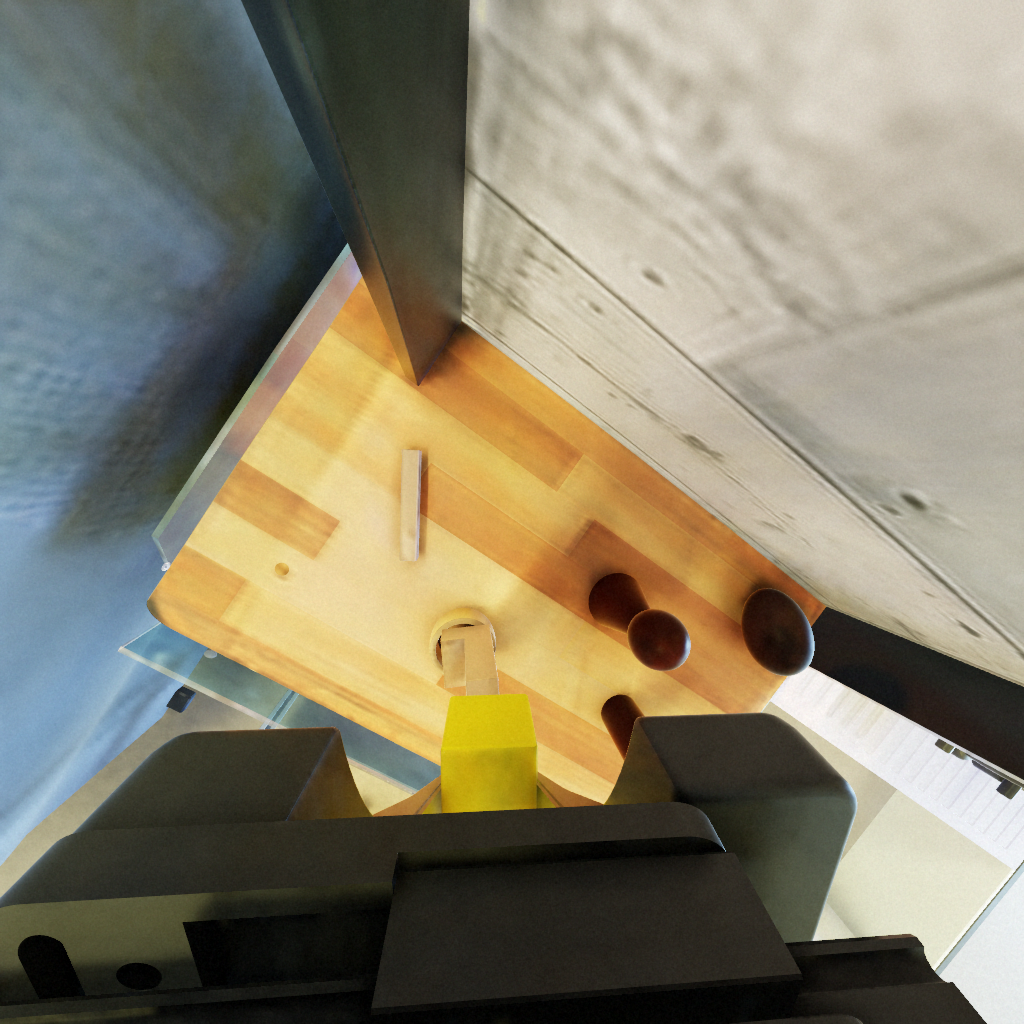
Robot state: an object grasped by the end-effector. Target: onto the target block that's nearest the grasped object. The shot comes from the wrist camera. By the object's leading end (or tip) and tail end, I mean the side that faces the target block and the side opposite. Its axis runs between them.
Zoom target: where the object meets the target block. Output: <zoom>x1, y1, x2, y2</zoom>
<zoom>360, 580, 640, 860</zoom>
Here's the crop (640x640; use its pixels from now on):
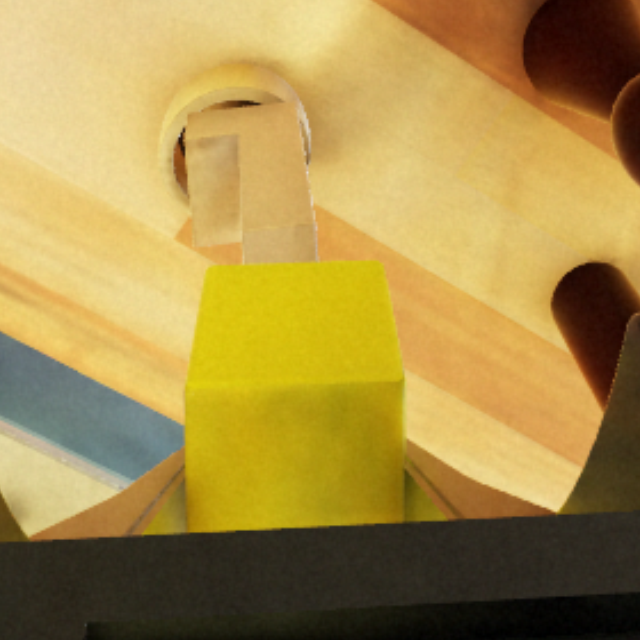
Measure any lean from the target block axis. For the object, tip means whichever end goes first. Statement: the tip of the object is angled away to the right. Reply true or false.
true
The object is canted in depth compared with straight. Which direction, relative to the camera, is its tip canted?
Away from the camera
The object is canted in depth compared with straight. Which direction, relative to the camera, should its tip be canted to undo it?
Toward the camera
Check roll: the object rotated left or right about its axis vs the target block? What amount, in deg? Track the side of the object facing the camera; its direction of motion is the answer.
Right, 4°
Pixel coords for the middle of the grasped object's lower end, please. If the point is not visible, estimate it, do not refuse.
(295, 433)
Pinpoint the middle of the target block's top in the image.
(281, 292)
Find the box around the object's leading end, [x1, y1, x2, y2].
[204, 256, 384, 606]
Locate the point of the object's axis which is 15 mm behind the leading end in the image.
(295, 511)
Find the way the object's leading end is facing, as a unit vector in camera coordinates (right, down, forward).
[-0.06, -0.08, 0.99]
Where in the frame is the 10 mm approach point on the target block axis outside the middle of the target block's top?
(284, 326)
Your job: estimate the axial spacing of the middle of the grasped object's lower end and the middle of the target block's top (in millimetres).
36 mm
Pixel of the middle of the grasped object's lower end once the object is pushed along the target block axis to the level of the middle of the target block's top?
(282, 291)
